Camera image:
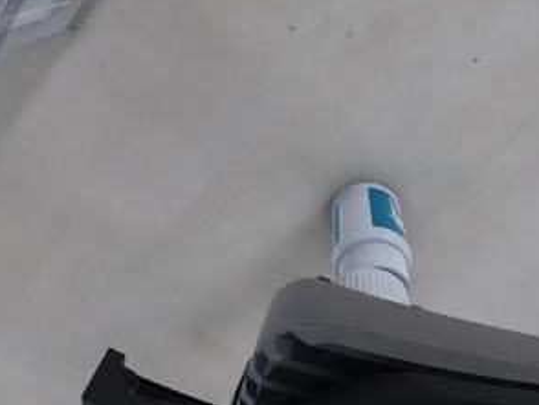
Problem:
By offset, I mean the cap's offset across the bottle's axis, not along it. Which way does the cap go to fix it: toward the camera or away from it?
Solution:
Toward the camera, 2 mm.
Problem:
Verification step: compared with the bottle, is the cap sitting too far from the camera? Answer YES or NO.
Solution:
YES
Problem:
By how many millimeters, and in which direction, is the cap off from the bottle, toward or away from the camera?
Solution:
2 mm away from the camera
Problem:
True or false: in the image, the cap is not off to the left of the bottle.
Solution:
False
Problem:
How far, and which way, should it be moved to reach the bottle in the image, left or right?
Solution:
4 mm right
